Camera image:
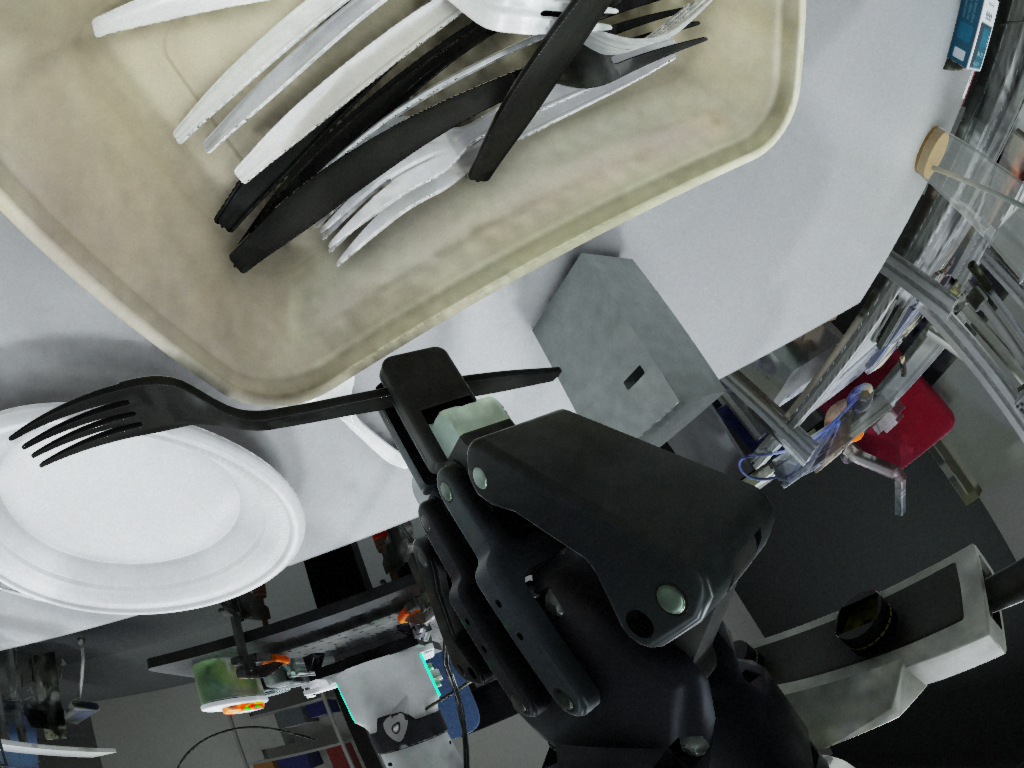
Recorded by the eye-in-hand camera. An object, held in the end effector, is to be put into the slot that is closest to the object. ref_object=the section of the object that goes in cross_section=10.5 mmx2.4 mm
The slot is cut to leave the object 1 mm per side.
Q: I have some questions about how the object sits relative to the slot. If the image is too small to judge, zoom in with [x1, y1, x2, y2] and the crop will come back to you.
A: [430, 210, 700, 480]
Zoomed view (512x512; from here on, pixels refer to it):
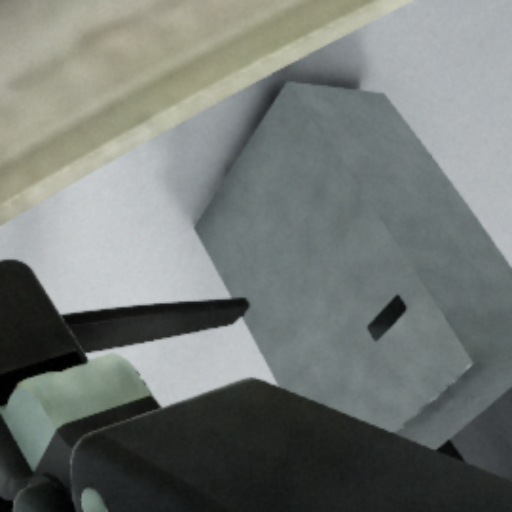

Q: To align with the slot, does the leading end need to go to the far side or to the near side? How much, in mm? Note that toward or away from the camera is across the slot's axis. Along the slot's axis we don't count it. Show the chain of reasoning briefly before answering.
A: Leading end at (243, 310), slot at (386, 318)
Gap along the axis ≈ 35.0 mm
Pushed straight in, it lands at (364, 297)
Its miss has a component of 19.3 px to the far side
Scale that way ≈ 3.32 px/mm
Offset = 19.3 / 3.32 = 5.8 mm
Answer: near side, 5.8 mm

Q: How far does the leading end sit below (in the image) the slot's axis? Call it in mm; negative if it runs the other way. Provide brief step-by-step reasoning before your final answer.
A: Leading end at (243, 310), slot at (386, 318)
Gap along the axis ≈ 35.0 mm
Pushed straight in, it lands at (364, 297)
Its miss has a component of 23.9 px toward the top of the picture
Scale that way ≈ 4.55 px/mm
Offset = 23.9 / 4.55 = 5.3 mm
Answer: -5.3

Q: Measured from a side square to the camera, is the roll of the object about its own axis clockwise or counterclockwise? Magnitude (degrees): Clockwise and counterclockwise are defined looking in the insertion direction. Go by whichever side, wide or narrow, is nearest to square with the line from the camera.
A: counterclockwise, 25°

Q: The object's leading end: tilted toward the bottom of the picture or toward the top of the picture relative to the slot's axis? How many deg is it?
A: up, 2°

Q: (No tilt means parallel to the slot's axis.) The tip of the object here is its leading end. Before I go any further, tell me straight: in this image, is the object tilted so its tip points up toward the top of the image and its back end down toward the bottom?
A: Yes
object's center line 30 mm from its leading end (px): (112, 331)
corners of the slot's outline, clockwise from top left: (398, 293), (408, 309), (375, 343), (366, 327)
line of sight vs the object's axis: 51°
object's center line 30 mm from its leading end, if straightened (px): (111, 325)
